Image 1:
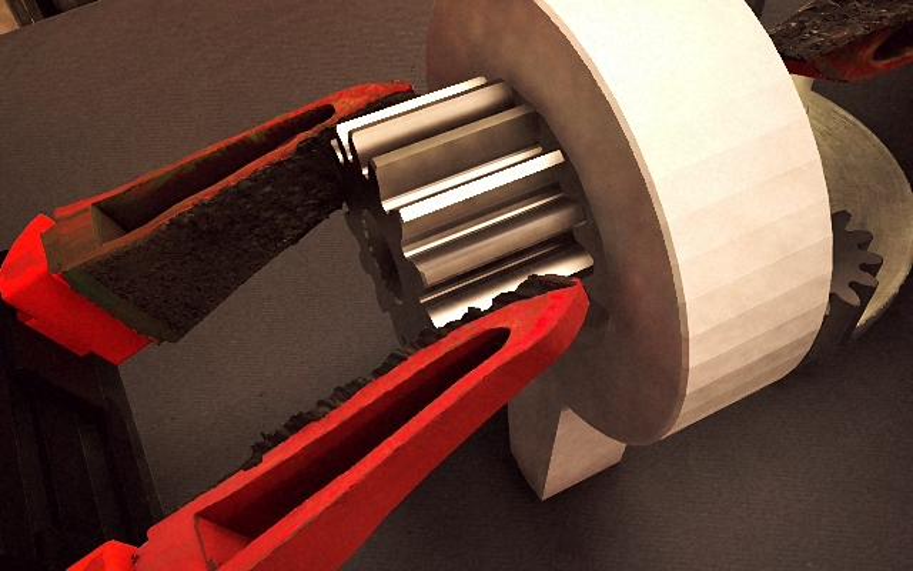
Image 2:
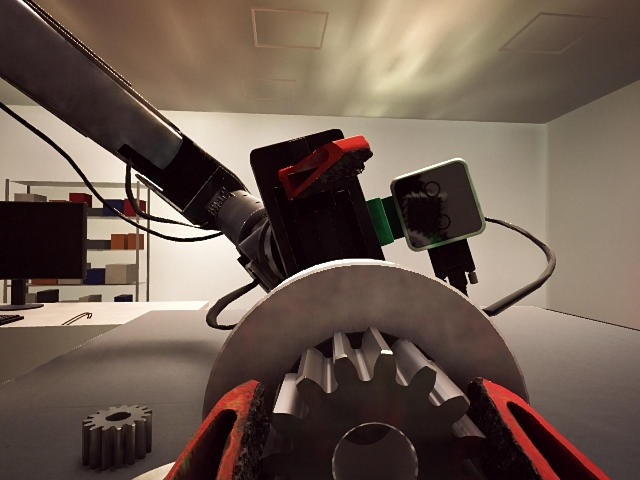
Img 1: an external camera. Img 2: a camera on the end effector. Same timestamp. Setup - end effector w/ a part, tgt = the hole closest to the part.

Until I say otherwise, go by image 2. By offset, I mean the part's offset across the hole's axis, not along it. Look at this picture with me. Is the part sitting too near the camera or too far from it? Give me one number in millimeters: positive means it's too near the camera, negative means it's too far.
+3.9 mm
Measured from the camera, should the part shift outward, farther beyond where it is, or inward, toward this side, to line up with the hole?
Outward
